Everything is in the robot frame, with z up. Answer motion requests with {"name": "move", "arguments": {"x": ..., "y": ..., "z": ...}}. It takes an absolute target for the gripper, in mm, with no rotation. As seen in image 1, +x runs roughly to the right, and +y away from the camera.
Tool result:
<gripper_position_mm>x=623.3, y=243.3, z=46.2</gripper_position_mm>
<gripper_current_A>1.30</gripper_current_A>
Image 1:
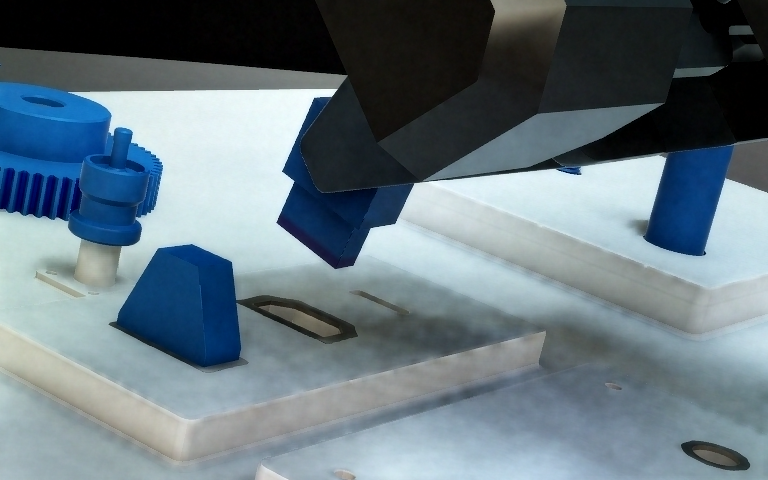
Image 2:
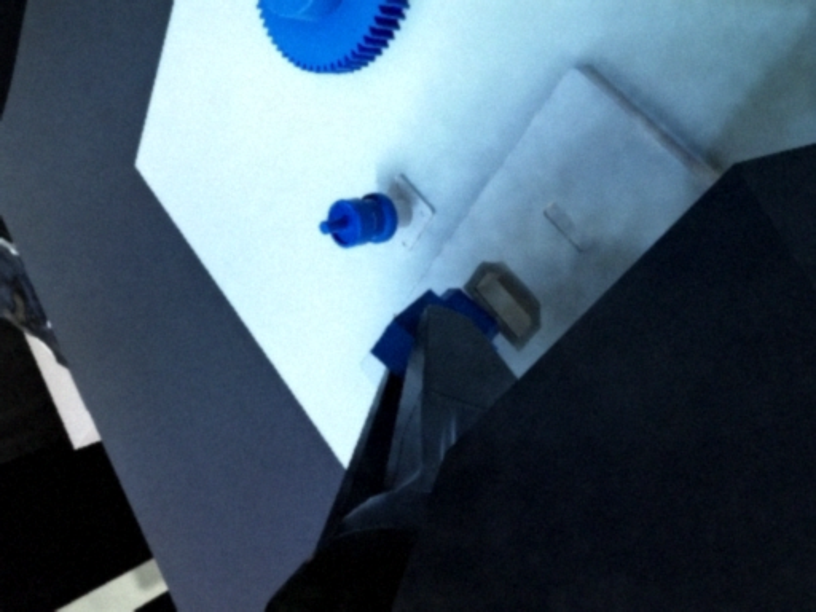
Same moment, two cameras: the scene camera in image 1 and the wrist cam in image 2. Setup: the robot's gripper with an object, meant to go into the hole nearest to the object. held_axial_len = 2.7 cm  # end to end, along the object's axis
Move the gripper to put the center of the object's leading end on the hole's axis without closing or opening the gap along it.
{"name": "move", "arguments": {"x": 623.6, "y": 243.3, "z": 46.2}}
